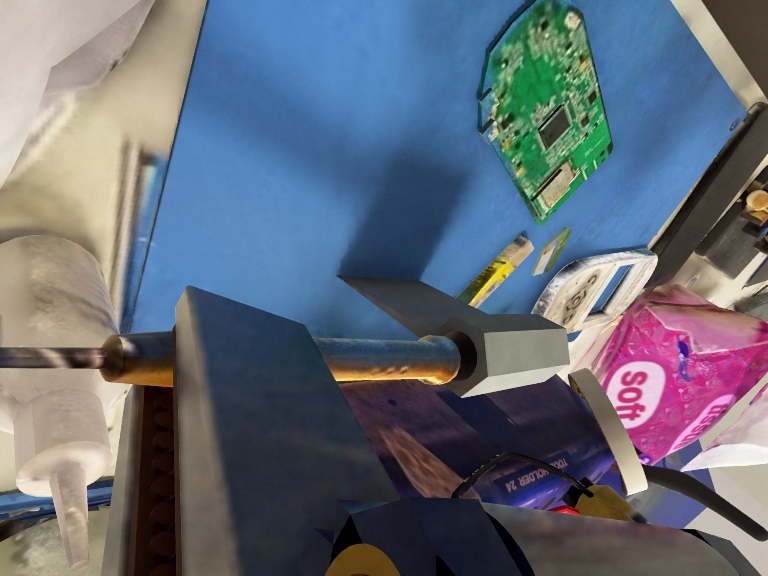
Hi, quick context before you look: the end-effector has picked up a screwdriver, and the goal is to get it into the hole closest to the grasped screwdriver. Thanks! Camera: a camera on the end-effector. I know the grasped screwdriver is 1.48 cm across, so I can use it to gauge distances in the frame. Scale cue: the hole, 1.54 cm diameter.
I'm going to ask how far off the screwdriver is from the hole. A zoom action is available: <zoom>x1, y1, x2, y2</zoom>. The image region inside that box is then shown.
<zoom>260, 170, 550, 460</zoom>
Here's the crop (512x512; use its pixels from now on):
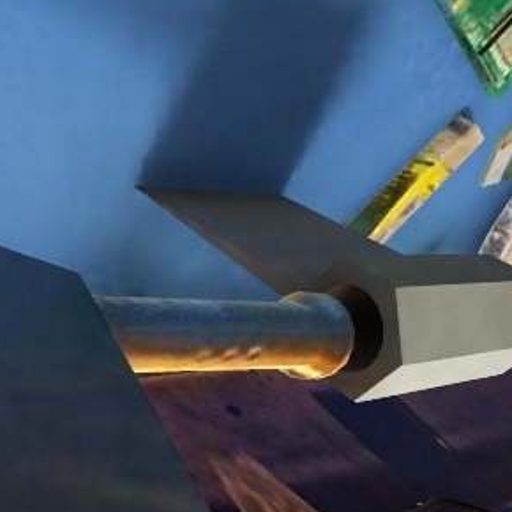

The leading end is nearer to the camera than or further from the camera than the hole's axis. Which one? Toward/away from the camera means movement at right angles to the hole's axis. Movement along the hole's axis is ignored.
Further

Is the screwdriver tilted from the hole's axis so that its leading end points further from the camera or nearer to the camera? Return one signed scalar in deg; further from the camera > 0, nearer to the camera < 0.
+14

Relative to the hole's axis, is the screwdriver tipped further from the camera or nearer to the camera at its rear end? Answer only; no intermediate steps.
Nearer

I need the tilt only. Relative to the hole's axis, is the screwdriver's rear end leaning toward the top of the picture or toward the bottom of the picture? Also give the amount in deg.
3° up
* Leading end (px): [319, 335]
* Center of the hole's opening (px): [347, 328]
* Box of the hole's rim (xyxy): [314, 284, 383, 373]
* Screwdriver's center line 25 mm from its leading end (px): [243, 334]
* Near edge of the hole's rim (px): [383, 324]
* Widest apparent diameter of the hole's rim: 90 px
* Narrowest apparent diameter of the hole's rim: 69 px
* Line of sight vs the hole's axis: 39°
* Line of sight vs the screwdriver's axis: 28°
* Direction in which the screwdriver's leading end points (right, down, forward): [0.57, 0.13, 0.81]
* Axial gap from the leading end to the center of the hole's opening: 2.3 mm
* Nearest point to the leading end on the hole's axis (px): [339, 329]
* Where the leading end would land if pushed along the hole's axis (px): [327, 334]
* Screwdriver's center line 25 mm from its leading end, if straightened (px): [215, 346]
